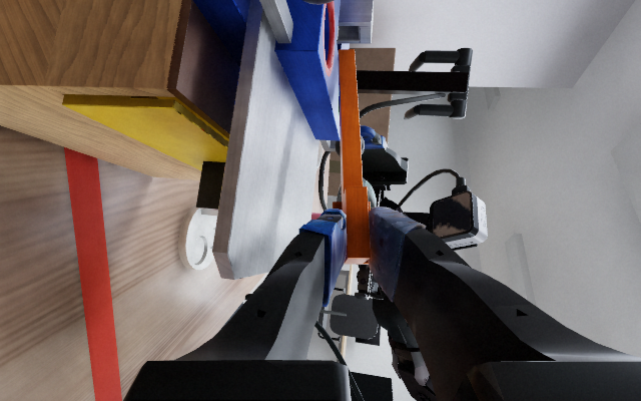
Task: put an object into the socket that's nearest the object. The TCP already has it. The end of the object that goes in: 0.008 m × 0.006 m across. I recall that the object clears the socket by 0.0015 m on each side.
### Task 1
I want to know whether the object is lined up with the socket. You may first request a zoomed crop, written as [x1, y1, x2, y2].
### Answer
[300, 0, 410, 110]
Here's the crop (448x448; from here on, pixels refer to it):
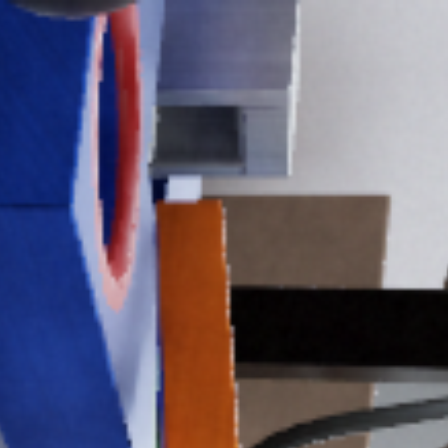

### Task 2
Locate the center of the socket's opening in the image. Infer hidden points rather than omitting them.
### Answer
(193, 136)

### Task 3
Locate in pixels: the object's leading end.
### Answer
(187, 213)

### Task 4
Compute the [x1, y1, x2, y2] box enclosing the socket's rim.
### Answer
[144, 107, 239, 162]

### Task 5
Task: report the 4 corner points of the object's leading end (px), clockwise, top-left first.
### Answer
(155, 197), (222, 197), (218, 229), (153, 229)

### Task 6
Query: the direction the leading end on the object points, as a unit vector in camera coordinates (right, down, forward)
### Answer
[0.00, -0.96, 0.29]

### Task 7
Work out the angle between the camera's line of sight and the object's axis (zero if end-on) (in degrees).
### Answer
47

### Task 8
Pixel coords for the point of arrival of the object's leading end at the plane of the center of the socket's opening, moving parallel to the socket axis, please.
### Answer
(196, 126)

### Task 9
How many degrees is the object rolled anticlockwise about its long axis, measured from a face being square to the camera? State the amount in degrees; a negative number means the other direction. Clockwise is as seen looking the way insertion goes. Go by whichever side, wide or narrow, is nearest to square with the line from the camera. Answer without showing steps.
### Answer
-6

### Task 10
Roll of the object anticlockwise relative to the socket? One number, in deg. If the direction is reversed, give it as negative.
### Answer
-8

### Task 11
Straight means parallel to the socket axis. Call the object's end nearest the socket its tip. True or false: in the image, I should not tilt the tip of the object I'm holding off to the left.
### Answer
True

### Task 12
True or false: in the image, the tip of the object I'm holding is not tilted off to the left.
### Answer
False

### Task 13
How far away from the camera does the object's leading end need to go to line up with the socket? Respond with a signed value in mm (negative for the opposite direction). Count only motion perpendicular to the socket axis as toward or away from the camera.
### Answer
+1.7

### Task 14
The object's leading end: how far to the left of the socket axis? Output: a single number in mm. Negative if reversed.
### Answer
-0.3

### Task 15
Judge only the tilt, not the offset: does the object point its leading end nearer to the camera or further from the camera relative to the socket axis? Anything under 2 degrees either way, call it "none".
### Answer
further

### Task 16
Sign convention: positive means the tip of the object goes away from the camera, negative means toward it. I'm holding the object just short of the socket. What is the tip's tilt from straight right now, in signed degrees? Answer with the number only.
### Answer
9

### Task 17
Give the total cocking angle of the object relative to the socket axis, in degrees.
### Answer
11
